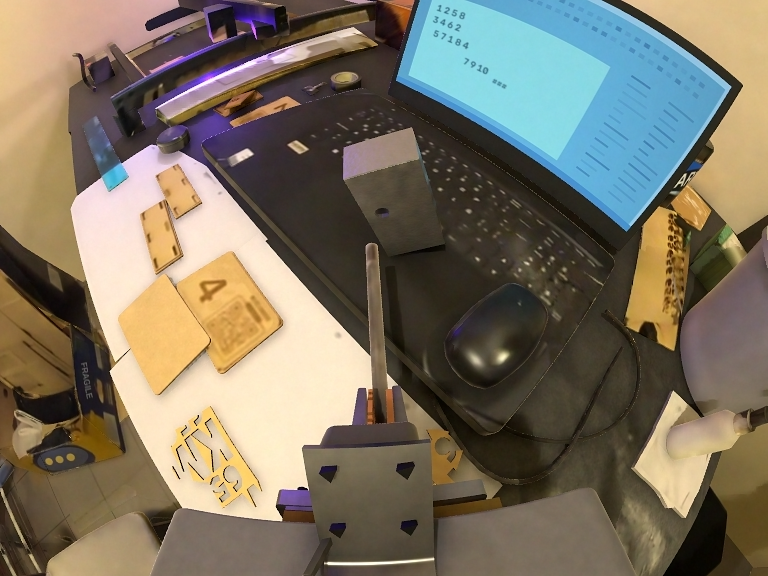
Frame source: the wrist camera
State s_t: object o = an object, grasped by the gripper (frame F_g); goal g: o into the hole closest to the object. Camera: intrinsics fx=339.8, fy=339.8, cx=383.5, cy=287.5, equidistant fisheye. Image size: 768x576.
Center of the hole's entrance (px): (382, 212)
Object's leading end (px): (371, 246)
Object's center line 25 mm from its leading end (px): (373, 277)
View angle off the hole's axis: 49 degrees
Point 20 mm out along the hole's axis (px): (383, 234)
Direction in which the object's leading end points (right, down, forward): [-0.06, -0.83, 0.55]
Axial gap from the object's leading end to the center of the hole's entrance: 31 mm
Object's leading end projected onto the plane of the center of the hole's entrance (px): (369, 211)
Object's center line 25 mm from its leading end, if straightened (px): (373, 279)
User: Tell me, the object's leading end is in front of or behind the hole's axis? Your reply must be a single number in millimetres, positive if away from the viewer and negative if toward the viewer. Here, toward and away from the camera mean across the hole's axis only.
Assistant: -3
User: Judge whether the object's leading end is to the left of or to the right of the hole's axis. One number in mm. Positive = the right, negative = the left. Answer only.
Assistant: -9
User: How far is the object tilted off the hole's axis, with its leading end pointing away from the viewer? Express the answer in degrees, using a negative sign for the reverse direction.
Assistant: +5
